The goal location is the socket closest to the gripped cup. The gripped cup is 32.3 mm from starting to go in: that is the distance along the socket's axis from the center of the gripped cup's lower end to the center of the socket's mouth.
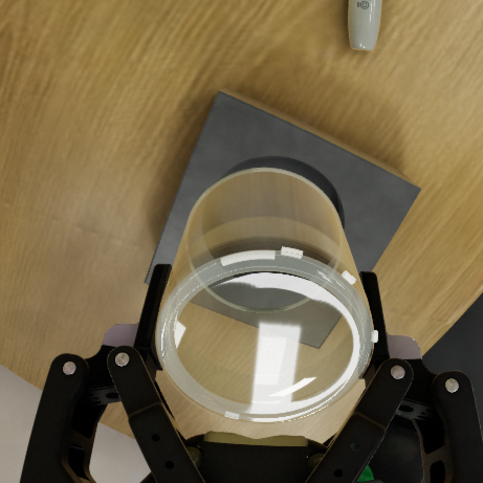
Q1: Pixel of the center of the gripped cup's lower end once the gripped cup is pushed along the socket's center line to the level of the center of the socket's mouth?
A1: (264, 221)

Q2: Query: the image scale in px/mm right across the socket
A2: 1.7

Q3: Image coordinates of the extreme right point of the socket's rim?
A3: (344, 228)

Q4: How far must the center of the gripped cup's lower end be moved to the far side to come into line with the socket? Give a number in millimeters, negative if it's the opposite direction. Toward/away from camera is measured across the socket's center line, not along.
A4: 3.7

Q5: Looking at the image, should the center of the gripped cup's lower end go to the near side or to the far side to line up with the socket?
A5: far side

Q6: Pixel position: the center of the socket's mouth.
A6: (272, 226)

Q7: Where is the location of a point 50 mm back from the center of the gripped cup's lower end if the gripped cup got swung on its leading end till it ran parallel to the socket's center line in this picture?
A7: (260, 299)

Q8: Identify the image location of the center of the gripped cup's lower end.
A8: (263, 245)

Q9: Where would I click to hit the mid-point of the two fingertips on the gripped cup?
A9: (265, 265)

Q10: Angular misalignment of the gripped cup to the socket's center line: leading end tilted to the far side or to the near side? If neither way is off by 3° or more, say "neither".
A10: neither

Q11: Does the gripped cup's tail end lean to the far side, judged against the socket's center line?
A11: no

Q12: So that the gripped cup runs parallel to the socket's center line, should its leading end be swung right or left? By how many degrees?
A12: right, 1°

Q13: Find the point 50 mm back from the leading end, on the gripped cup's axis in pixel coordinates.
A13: (263, 296)

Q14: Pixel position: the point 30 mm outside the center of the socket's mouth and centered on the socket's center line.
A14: (272, 249)

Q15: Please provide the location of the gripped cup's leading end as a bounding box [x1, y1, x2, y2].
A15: [185, 167, 342, 311]
